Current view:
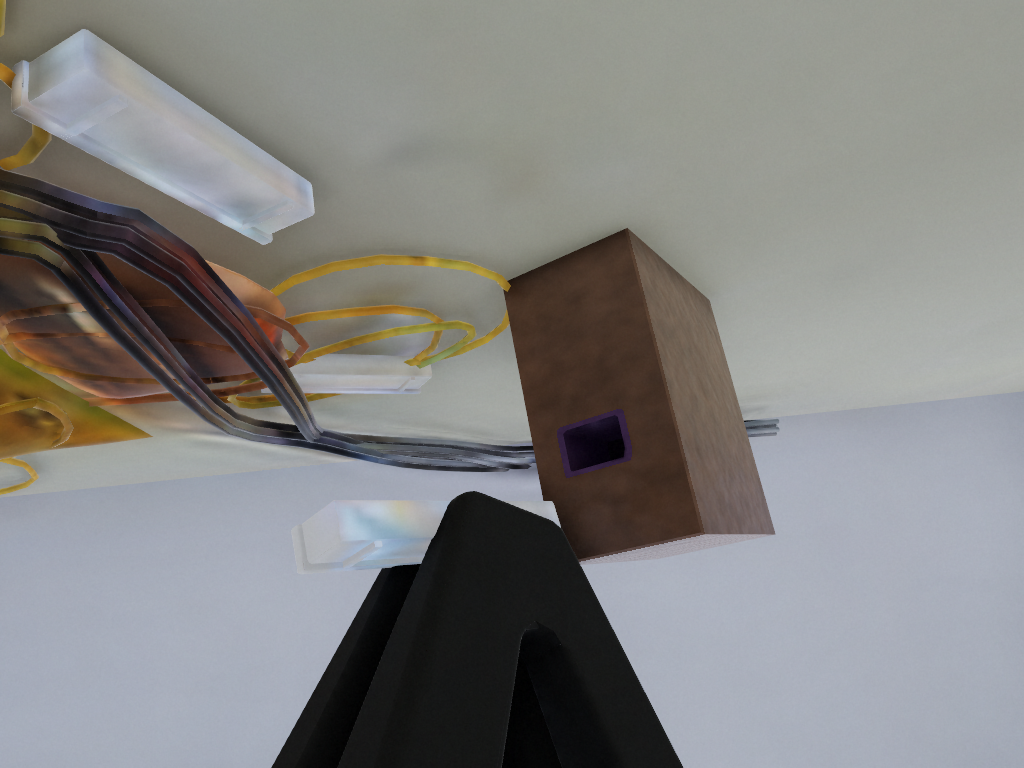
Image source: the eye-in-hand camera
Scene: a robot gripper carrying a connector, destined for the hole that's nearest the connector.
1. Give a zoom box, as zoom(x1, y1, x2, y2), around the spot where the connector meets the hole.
zoom(280, 310, 710, 740)
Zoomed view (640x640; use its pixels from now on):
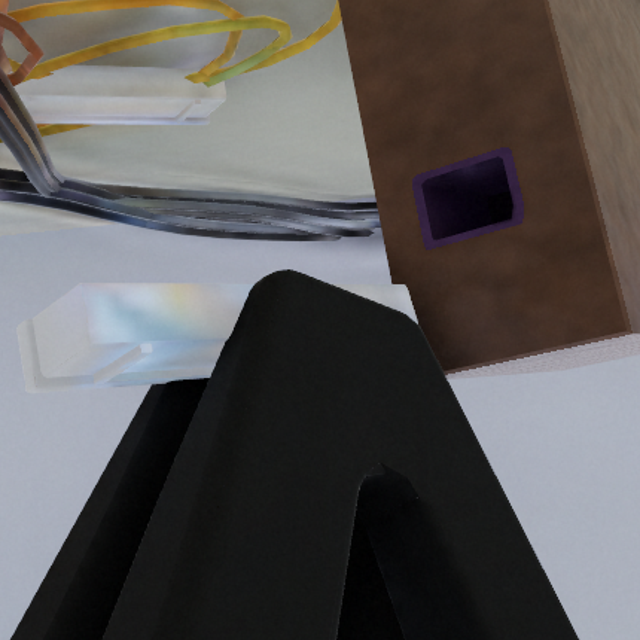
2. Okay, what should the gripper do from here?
Tilt the connector's back end 4° toward the top of the picture and 13° nearer to the camera, pivoting on its leading end. Twist it 9° clockwise, as seen from its back end. Move the connector 1.19 cm toward the top of the picture and 0.08 cm nearer to the camera. Then push it straight in.
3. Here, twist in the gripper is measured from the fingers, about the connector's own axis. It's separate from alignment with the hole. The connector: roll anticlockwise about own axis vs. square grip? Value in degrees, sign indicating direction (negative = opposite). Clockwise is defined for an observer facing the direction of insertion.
-1
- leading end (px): (389, 326)
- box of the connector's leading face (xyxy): [353, 285, 424, 368]
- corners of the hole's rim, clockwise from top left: (420, 180), (502, 155), (516, 217), (432, 241)
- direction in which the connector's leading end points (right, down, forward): [0.71, 0.11, 0.70]
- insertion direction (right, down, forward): [0.52, 0.17, 0.83]
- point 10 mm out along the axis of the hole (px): (416, 186)
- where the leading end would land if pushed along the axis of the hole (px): (445, 327)
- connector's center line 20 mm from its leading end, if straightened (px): (245, 324)
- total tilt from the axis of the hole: 13°
